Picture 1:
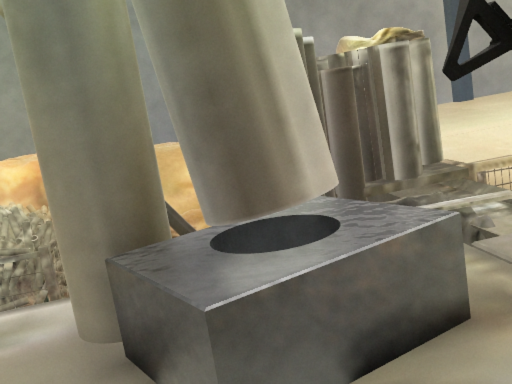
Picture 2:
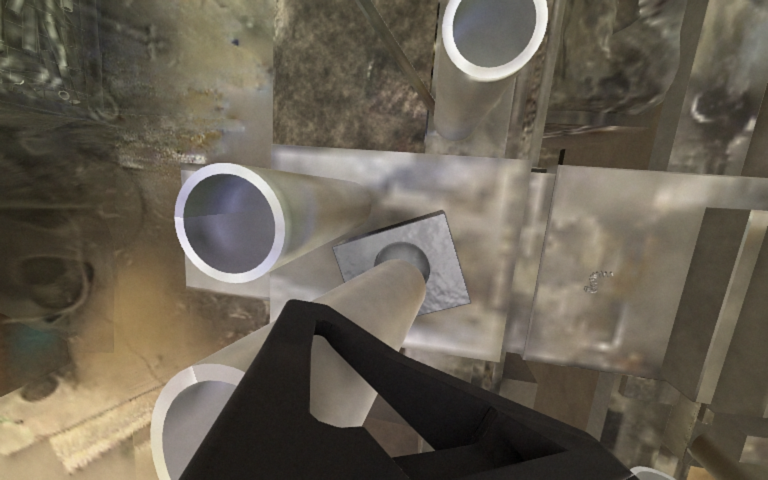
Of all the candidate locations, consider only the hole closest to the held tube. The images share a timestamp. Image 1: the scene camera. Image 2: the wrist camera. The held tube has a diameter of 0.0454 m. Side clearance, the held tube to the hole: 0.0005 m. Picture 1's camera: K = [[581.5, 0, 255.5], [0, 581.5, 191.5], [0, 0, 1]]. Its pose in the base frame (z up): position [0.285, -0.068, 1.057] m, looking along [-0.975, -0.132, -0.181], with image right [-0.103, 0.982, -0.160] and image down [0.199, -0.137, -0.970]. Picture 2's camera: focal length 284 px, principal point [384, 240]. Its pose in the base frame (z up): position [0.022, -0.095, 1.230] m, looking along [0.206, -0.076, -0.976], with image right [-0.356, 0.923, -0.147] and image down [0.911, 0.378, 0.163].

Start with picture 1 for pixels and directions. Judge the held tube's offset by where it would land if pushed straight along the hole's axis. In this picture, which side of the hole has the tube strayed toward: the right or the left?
It has strayed toward the right.

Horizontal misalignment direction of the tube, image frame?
right

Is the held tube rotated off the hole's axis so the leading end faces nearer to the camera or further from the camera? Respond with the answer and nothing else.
nearer

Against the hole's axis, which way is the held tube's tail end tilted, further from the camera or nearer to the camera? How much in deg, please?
further, 3 degrees

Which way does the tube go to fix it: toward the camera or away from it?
Away from the camera, 12 mm.

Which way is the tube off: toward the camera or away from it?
Toward the camera, 12 mm.

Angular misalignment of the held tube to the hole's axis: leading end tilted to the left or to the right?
right
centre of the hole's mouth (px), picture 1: [274, 232]
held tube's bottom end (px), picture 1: [271, 201]
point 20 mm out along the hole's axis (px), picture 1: [265, 177]
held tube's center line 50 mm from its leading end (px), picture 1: [224, 53]
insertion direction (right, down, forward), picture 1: [0.16, 0.97, 0.18]
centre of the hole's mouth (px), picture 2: [401, 269]
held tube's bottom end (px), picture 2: [396, 287]
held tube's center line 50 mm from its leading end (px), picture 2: [378, 307]
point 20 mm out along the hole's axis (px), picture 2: [399, 276]
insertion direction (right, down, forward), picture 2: [0.15, -0.16, 0.98]
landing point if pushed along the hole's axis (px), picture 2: [398, 282]
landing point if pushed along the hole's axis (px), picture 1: [278, 240]
